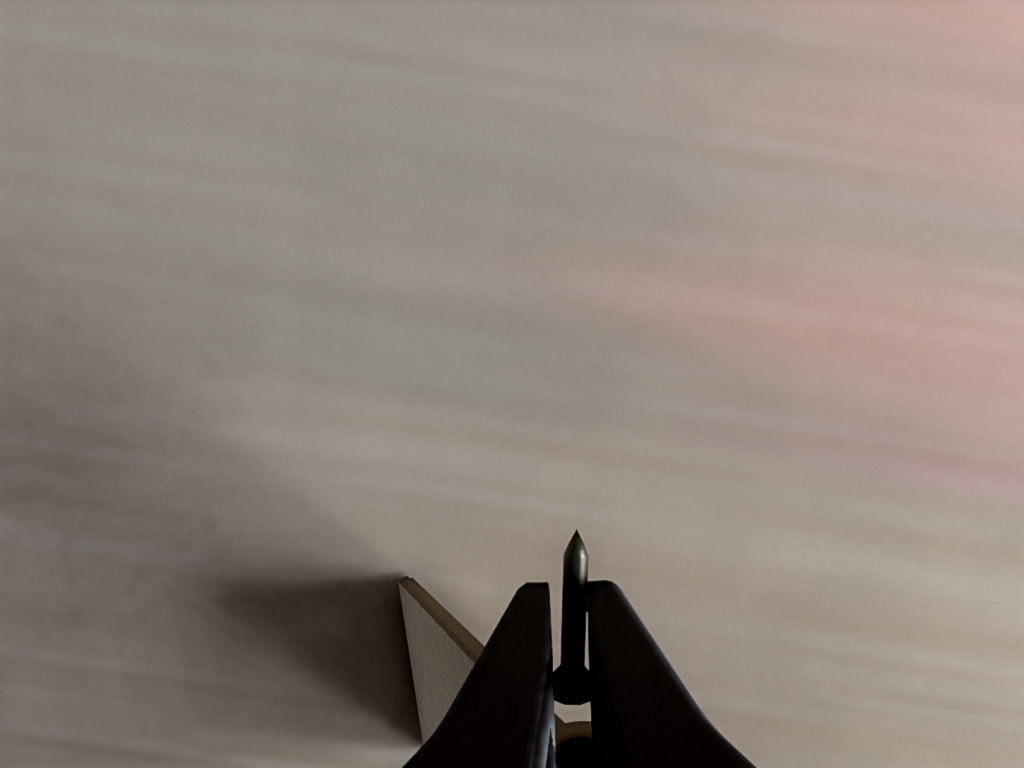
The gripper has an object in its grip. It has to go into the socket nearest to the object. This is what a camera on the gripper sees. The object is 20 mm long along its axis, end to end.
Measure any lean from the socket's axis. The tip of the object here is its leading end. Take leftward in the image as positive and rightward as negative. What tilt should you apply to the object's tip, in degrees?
-6°
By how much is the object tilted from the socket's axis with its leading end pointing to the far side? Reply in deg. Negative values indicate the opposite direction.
+1
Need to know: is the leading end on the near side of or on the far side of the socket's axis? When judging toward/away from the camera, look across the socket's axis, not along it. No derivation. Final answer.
Near side
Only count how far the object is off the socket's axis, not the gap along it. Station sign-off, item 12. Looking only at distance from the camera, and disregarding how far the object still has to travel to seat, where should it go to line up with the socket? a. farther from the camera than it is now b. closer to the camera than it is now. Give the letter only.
a
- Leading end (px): [571, 689]
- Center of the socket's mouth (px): [579, 753]
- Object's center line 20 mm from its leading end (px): [576, 529]
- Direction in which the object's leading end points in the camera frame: [-0.01, 0.95, 0.30]
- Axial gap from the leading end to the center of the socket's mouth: 10.0 mm
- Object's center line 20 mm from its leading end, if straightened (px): [555, 528]
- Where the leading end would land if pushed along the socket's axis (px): [579, 763]
